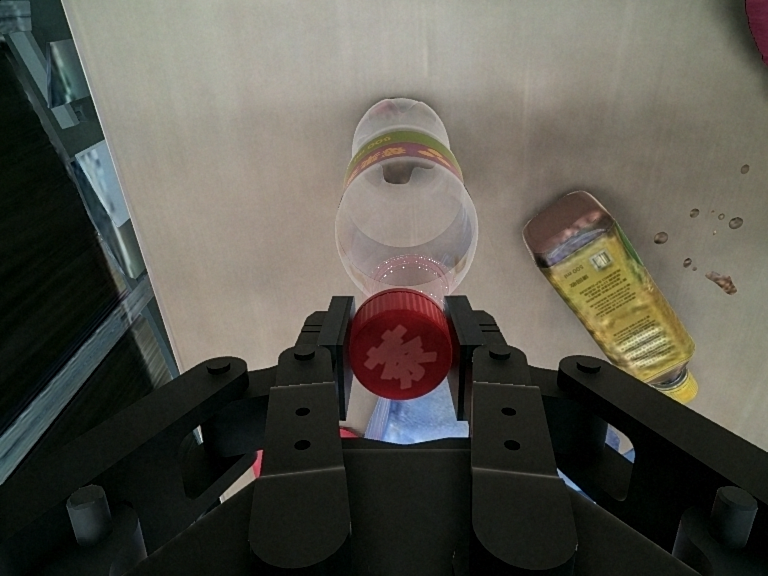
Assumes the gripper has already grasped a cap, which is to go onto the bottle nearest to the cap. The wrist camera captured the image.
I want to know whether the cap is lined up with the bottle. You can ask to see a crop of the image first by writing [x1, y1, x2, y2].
[310, 240, 500, 430]
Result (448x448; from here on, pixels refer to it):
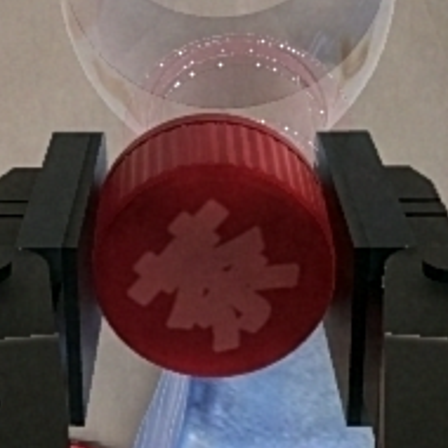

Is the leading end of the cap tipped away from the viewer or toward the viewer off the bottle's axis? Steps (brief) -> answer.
If it were straight, the cap would be seen about 36° from end-on
It's seen about 27° from end-on
Its rear end leans 36 - 27 = 9° toward the viewer, so its leading end points away from the viewer
Answer: away

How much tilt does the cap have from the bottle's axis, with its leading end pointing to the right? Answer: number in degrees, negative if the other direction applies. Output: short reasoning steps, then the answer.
Leading end at [211, 217]
10 mm back along its center line: [212, 255]
If it were straight, that would be at [211, 266]
The difference has a component of 0.9 px to the right
At about 8.24 px/mm, that's 0.9 / 8.24 = 0.1 mm
Its rear end leans asin(0.1 / 10) = 1° that way, so its leading end points to the left
Answer: -1

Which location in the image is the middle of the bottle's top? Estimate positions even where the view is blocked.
[241, 197]

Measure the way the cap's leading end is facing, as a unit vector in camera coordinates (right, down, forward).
[0.01, -0.37, 0.93]

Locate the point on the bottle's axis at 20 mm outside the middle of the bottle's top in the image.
[247, 295]

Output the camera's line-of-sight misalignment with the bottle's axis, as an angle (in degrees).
35

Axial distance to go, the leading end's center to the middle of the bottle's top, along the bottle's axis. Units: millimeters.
4.6 mm

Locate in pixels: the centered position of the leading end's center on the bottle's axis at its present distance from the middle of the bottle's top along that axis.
[242, 218]

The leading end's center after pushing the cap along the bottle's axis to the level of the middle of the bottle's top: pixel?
[210, 196]
